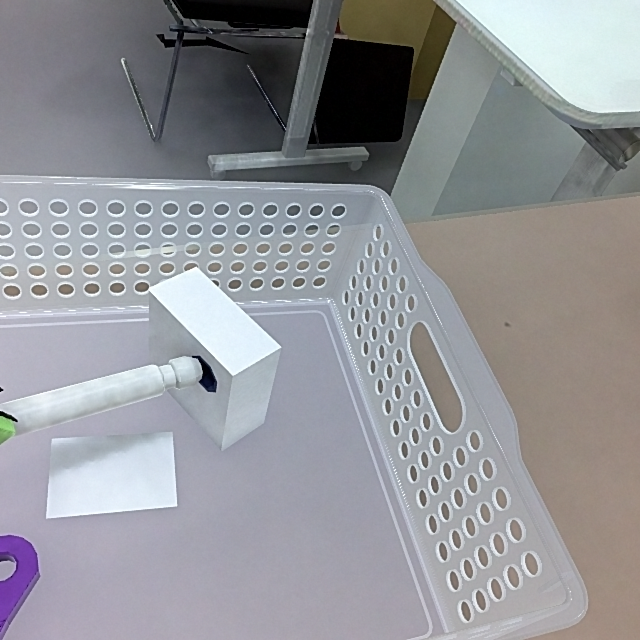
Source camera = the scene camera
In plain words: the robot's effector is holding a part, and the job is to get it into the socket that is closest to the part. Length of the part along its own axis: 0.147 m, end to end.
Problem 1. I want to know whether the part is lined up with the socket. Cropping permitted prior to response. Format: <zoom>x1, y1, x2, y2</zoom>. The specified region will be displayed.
<zoom>120, 300, 250, 430</zoom>
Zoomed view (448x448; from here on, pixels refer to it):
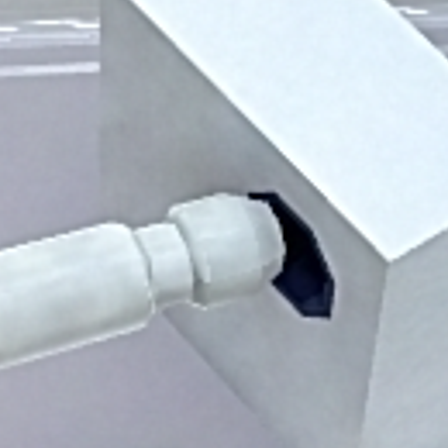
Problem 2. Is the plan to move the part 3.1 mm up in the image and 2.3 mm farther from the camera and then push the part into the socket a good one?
No. That move goes the wrong way. Swing the part's back end 13 deg down in the image and 4 deg closer to the camera, pivoting on its leading end. Move the part 3.1 mm down in the image and 2.3 mm farther from the camera. Then slide it straight in.
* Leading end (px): x=270, y=235
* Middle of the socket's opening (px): x=289, y=255
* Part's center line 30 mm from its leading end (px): x=22, y=303
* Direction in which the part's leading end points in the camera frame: [0.83, -0.21, 0.52]
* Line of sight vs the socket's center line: 66 deg
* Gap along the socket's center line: 1.8 mm
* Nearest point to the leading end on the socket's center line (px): x=276, y=262
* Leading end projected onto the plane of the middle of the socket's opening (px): x=283, y=228
